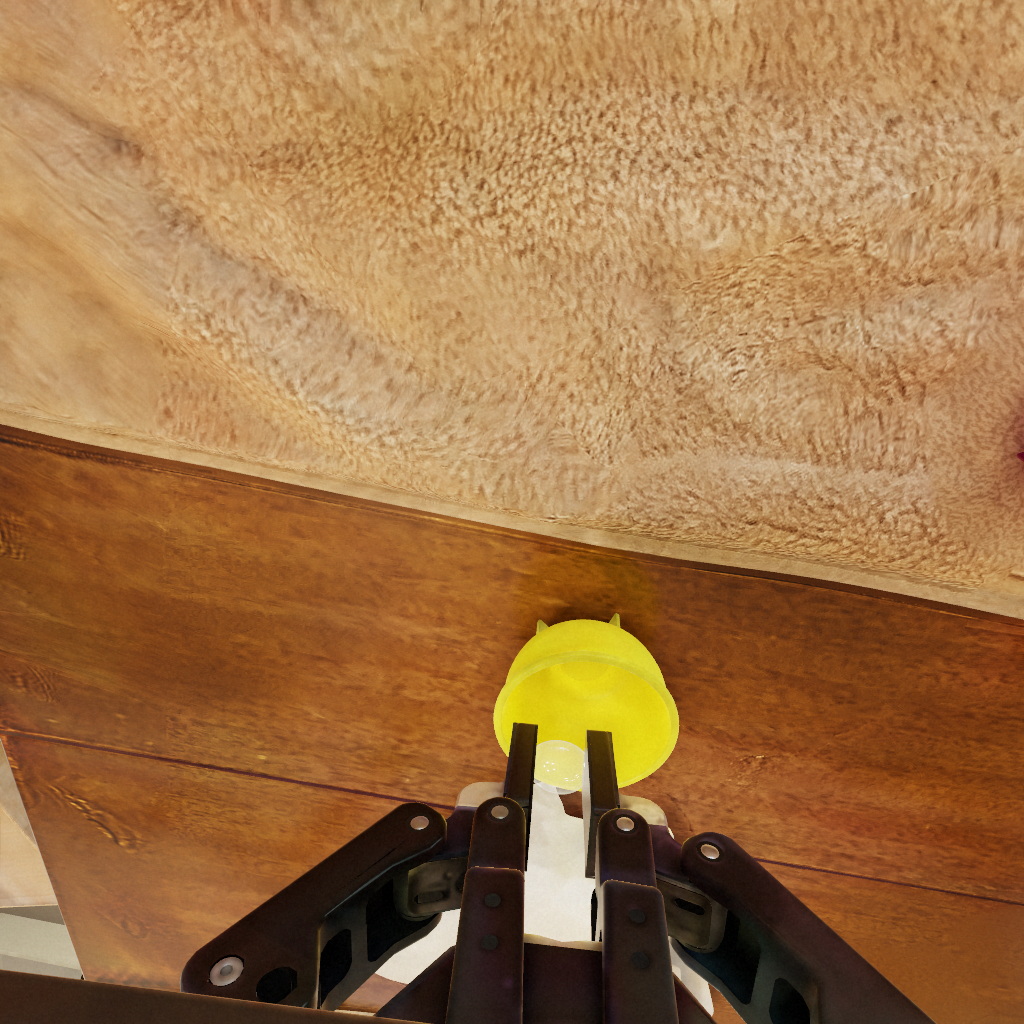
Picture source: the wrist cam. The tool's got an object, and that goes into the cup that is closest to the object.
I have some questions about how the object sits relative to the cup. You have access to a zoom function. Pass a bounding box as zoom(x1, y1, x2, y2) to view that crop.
zoom(350, 480, 780, 910)
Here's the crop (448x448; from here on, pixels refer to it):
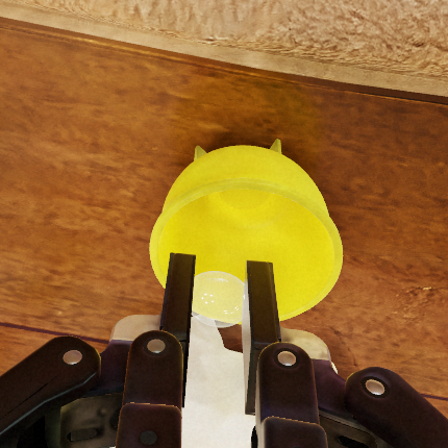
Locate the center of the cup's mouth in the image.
(244, 258)
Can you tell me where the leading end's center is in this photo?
(217, 291)
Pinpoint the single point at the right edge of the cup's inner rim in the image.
(334, 263)
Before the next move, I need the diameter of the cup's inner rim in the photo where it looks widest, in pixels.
177 px
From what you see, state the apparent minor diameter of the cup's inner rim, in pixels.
129 px
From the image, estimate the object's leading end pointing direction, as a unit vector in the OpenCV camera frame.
[0.09, -0.41, 0.91]
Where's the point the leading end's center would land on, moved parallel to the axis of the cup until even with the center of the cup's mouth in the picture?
(219, 257)
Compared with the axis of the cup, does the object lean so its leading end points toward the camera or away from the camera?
Away
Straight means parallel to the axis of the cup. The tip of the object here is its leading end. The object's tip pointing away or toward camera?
away
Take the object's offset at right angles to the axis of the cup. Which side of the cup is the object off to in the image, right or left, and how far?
Left, 8.0 mm
